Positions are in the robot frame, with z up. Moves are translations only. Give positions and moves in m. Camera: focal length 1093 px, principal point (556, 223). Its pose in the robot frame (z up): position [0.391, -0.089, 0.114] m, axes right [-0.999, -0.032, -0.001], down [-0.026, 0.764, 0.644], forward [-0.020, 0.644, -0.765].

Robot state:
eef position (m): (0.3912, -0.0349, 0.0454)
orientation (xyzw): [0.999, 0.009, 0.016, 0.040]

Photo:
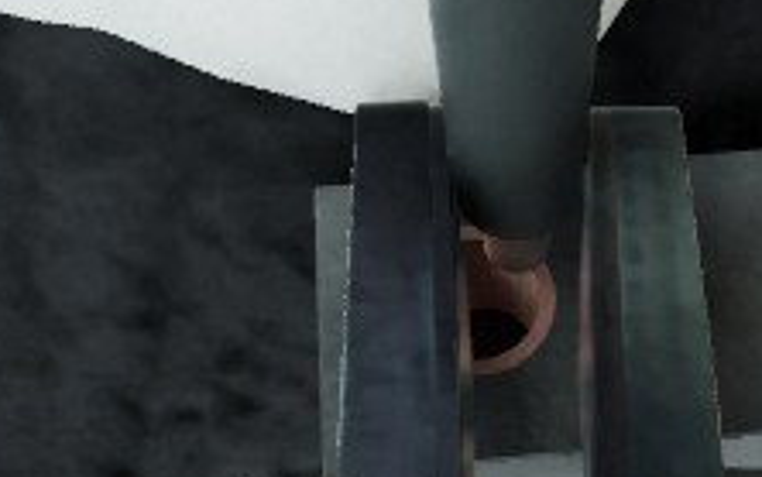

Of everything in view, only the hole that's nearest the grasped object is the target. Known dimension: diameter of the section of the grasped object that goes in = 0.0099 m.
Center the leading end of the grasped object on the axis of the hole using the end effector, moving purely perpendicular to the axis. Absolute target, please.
(0.3947, -0.0324, 0.0499)
